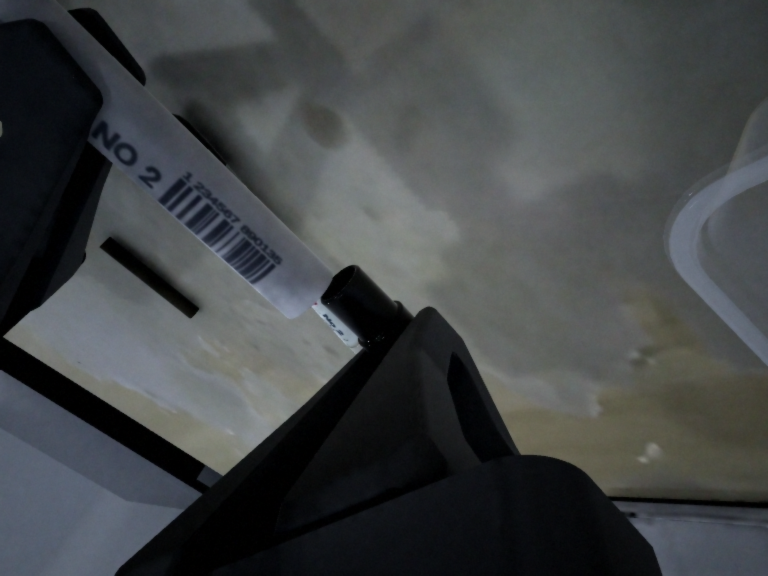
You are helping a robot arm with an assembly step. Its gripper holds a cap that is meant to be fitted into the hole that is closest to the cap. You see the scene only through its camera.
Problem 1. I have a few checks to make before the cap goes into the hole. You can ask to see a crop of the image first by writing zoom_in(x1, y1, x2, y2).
zoom_in(260, 220, 420, 380)
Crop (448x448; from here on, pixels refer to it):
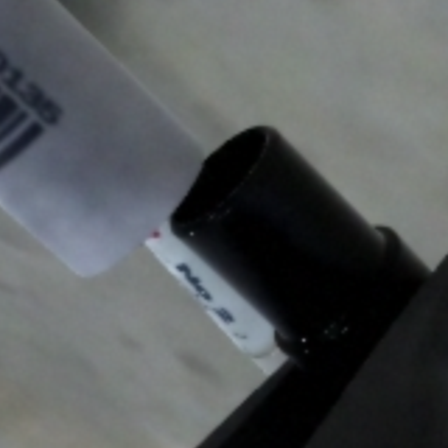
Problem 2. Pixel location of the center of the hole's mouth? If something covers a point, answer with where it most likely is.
(140, 208)
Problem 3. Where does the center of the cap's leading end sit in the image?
(218, 175)
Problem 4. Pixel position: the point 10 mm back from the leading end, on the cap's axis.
(301, 255)
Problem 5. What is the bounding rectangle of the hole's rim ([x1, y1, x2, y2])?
[85, 151, 196, 268]
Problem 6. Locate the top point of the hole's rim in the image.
(194, 152)
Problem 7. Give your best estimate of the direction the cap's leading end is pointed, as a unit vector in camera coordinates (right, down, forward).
[-0.65, -0.66, -0.39]
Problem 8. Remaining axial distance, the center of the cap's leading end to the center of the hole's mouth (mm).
2.9 mm
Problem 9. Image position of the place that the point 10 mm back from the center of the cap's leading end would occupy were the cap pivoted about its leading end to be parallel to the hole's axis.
(301, 256)
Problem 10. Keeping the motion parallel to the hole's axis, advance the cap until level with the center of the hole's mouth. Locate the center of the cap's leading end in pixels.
(194, 151)
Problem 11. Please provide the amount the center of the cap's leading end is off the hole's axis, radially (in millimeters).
6.1
